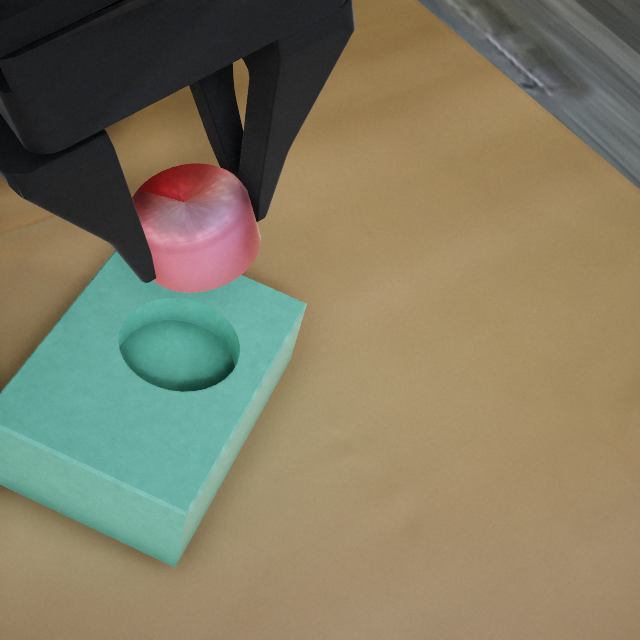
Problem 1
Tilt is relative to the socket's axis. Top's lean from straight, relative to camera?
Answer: 3° toward the camera.
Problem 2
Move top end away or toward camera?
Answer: away
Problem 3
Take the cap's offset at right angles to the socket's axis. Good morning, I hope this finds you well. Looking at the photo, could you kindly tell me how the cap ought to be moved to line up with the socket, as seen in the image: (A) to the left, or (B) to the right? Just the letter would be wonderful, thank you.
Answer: A
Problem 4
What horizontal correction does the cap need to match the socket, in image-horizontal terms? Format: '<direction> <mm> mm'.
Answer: left 1 mm
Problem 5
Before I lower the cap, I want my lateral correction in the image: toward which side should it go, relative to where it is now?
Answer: The left.
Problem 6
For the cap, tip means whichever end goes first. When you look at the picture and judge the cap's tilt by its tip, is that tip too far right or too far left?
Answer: The tip is too far right.
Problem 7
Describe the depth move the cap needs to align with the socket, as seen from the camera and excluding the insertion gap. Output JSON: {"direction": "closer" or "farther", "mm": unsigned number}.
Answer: {"direction": "closer", "mm": 11}
